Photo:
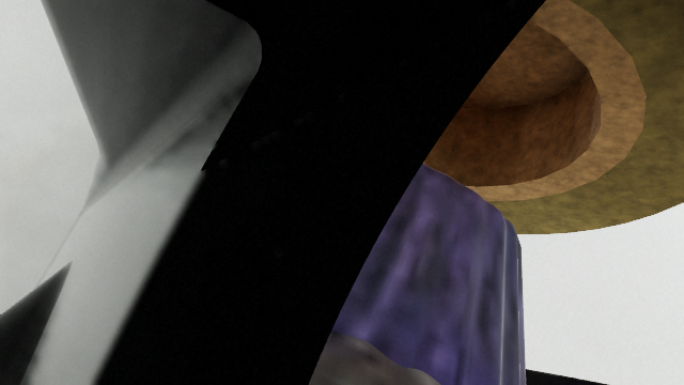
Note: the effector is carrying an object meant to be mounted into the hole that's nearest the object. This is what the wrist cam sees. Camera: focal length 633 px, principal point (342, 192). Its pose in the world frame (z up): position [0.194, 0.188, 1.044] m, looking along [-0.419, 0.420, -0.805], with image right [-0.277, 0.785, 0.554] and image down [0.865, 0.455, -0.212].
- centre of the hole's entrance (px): (433, 106)
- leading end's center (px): (408, 190)
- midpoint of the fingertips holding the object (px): (283, 314)
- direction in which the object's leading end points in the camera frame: [0.43, -0.88, 0.20]
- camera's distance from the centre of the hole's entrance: 8.8 cm
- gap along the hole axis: 14.6 mm
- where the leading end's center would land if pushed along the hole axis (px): (433, 95)
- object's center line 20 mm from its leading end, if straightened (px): (365, 347)

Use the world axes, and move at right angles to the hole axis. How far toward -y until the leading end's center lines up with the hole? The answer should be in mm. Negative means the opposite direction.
-1.6

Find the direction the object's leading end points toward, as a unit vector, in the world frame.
[-0.97, 0.02, 0.26]

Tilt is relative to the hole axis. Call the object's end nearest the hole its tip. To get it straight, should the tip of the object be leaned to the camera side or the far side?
Lean it 11.9° to the far side.

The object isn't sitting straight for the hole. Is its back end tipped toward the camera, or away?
Away

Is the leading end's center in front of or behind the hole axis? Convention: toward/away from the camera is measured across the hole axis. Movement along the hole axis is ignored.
in front

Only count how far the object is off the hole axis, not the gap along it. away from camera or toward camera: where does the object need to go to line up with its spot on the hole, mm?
away from camera, 2.5 mm

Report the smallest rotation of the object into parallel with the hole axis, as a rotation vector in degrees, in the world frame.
[0, -15, 1]

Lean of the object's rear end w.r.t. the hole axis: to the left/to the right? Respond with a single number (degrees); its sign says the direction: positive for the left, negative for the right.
9.4

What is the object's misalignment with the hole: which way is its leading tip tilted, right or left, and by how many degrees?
Right, 9.4 degrees
